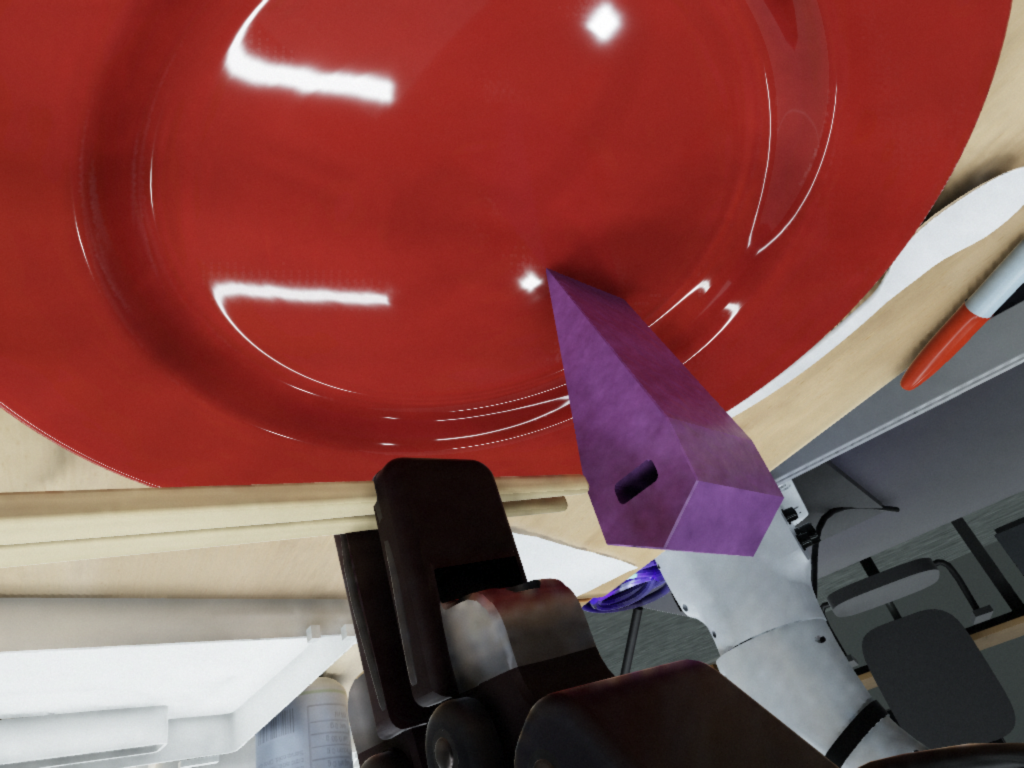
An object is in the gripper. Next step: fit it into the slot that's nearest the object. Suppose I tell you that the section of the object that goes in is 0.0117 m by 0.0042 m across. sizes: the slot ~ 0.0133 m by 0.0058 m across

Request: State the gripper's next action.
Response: Tilt the object's tail end 8° toward the top of the picture and 3° further from the camera, pivoting on its leading end. Move the object 4.8 mm toward the top of the picture and 1.4 mm nearer to the camera. Then push it straight in.

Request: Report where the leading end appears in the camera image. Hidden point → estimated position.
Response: [572, 493]

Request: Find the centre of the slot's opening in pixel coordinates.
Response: [635, 482]

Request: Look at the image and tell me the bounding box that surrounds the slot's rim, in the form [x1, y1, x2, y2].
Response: [614, 459, 657, 503]

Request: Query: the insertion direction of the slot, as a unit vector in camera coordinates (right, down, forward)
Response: [0.77, 0.21, 0.60]

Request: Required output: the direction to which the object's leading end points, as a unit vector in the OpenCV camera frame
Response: [0.75, 0.06, 0.65]

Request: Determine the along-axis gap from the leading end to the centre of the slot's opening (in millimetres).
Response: 18.7 mm

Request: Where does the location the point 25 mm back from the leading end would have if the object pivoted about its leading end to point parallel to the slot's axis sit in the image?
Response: [481, 479]

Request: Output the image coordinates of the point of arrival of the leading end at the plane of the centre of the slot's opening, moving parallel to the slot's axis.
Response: [628, 501]
